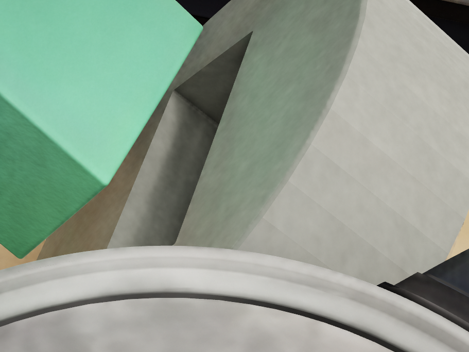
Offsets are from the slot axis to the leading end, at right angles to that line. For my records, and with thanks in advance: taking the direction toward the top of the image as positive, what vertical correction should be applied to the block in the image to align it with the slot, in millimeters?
+4.2 mm

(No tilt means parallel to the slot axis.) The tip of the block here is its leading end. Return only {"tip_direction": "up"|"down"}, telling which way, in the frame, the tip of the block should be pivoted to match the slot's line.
{"tip_direction": "up"}

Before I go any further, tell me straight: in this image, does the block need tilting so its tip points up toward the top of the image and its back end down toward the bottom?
Yes

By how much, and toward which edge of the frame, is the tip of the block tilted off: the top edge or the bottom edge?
5° toward the bottom edge

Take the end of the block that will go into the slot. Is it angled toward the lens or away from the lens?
Toward the lens

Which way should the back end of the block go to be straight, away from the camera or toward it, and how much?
Toward the camera, 7 degrees.

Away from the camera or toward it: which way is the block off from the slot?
away

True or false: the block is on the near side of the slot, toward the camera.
False
